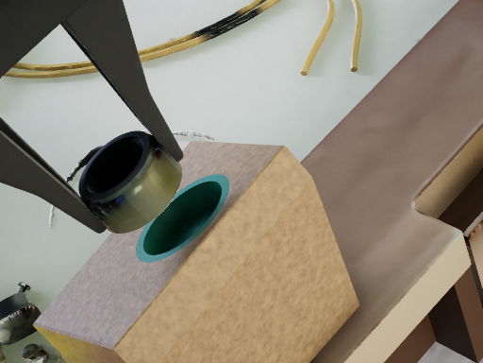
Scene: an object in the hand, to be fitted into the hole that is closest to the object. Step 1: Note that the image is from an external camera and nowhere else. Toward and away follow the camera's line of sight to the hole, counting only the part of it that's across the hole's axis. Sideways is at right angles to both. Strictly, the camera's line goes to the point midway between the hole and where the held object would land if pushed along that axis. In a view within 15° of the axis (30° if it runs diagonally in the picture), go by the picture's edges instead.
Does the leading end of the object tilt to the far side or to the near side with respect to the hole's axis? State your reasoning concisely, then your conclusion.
If it were straight, the object would be seen about 69° from end-on
It's seen about 59° from end-on
Its rear end leans 69 - 59 = 10° to the near side, so its leading end points to the far side
Final answer: far side
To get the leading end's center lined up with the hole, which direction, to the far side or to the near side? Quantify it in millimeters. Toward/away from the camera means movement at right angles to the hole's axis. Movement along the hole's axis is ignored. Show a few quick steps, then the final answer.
Leading end at (143, 196), hole at (182, 217)
Gap along the axis ≈ 19.5 mm
Pushed straight in, it lands at (177, 233)
Its miss has a component of 8.4 px to the near side
Scale that way ≈ 1.06 px/mm
Offset = 8.4 / 1.06 = 7.9 mm
Final answer: 7.9 mm to the far side
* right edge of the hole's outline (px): (219, 183)
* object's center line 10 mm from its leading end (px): (127, 178)
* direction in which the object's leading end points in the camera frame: [0.56, 0.63, 0.54]
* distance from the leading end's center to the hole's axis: 9.3 mm
